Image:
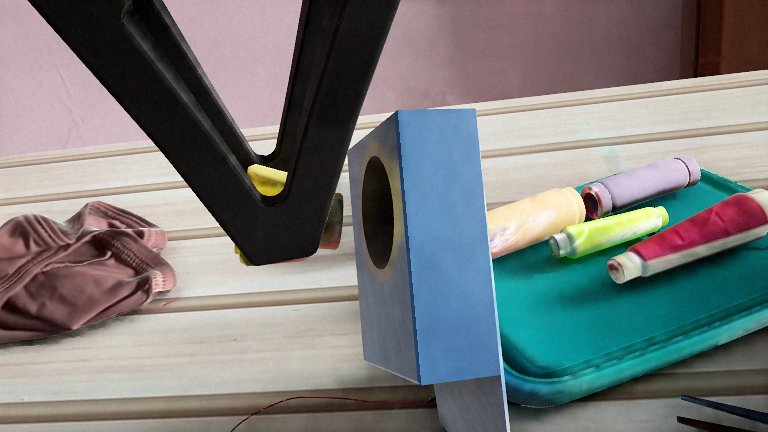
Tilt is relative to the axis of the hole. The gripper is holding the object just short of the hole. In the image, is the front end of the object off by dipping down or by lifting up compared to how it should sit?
down
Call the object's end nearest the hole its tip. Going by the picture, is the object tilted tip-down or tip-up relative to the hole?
tip-down
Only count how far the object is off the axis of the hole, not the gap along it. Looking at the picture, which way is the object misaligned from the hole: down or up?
Down
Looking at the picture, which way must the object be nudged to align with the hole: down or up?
Up
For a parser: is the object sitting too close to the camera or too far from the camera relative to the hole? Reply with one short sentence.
It is too far from the camera.
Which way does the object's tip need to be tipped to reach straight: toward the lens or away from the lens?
Away from the lens, by 6°.
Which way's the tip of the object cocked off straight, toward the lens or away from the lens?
Toward
